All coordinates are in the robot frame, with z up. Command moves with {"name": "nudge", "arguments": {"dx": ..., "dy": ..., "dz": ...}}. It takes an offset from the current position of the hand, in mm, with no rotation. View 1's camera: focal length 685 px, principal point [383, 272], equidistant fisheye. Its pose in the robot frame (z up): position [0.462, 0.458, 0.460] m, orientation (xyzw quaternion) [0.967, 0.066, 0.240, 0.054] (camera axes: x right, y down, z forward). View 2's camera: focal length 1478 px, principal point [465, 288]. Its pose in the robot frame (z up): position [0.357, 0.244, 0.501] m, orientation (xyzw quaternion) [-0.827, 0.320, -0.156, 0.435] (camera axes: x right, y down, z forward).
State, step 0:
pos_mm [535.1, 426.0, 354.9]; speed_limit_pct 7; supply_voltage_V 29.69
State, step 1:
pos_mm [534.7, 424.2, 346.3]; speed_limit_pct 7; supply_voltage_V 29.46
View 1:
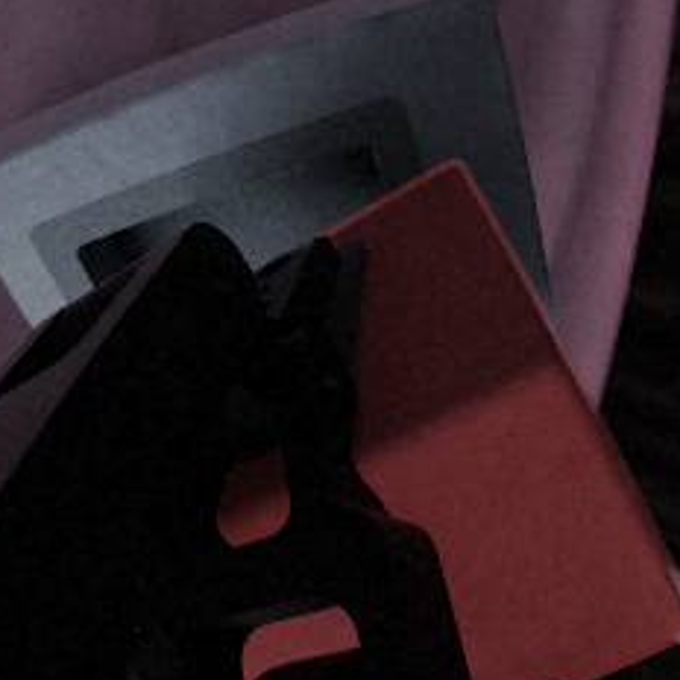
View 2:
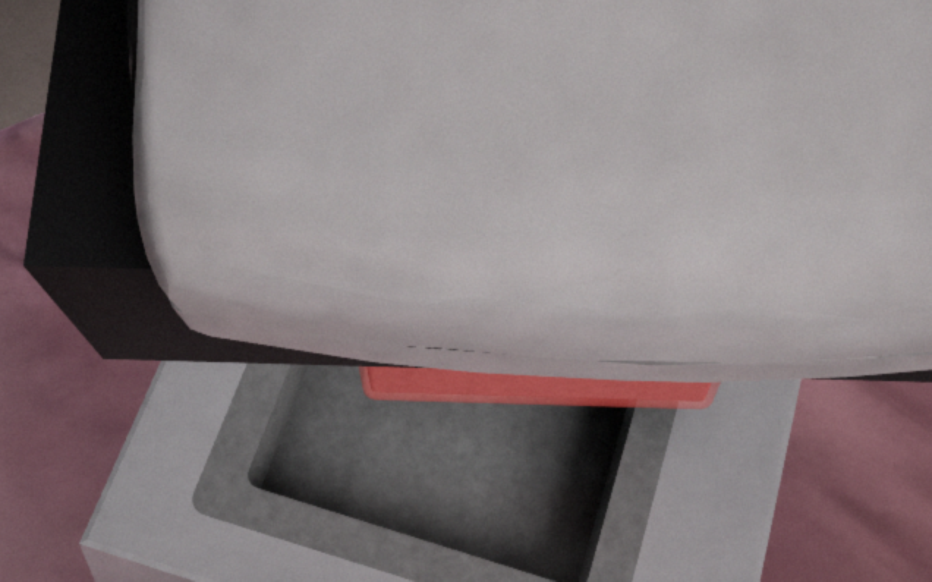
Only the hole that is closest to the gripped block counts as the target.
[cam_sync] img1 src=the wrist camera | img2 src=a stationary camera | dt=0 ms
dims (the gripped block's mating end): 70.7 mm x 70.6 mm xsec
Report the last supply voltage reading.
29.46 V

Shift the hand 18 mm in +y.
{"name": "nudge", "arguments": {"dx": 0.0, "dy": 18.0, "dz": 0.0}}

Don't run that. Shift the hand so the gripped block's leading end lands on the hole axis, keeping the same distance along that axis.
{"name": "nudge", "arguments": {"dx": -24.2, "dy": -5.8, "dz": -8.6}}
